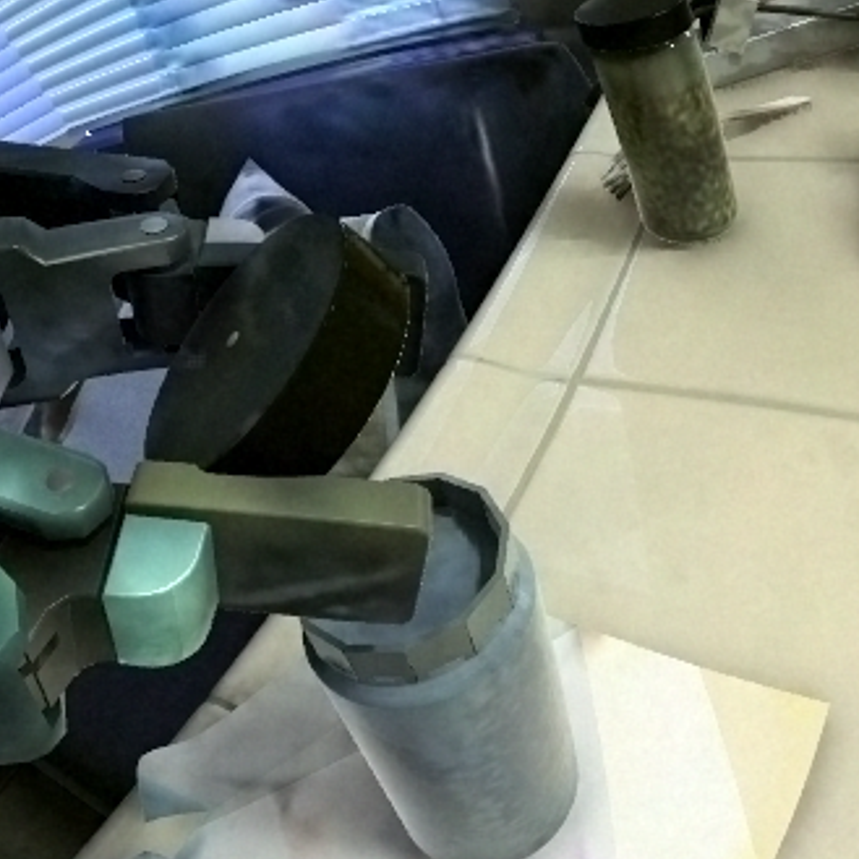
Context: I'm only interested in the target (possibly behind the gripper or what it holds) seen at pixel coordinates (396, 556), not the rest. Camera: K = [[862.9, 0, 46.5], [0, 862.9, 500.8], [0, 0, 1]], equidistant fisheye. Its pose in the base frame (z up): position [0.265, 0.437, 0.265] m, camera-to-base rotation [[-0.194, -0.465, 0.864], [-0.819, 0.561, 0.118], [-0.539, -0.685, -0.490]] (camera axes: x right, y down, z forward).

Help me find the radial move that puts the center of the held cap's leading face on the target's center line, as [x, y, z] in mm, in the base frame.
[-3.2, -1.3, 0.0]
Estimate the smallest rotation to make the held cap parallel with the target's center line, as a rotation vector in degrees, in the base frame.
[24, -11, 0]
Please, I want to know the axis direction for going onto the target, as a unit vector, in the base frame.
[0.00, 0.00, -1.00]
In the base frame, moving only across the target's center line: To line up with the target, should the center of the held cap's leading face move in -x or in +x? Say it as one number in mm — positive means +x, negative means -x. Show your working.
Move right ≈ 2.0 mm, along [-0.24, -0.97, 0.00]
Move away from the camera ≈ -2.8 mm, along [0.97, -0.24, 0.00]
x: 2.0 × -0.24 + -2.8 × 0.97 = -3.2 mm
Final answer: -3.2
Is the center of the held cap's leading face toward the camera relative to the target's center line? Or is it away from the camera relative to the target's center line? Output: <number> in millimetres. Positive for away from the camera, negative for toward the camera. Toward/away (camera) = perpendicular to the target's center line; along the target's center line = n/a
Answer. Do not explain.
2.8
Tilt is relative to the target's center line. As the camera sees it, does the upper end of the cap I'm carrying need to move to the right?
Yes
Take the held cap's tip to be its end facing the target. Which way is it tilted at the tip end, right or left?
right
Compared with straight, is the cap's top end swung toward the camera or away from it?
The top end is swung away from the camera.
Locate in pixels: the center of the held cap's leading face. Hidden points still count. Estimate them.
(301, 387)
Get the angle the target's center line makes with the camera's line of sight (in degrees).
45
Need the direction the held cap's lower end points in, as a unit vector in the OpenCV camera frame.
[0.85, 0.48, 0.24]
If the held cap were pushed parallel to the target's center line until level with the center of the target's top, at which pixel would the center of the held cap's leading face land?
(380, 550)
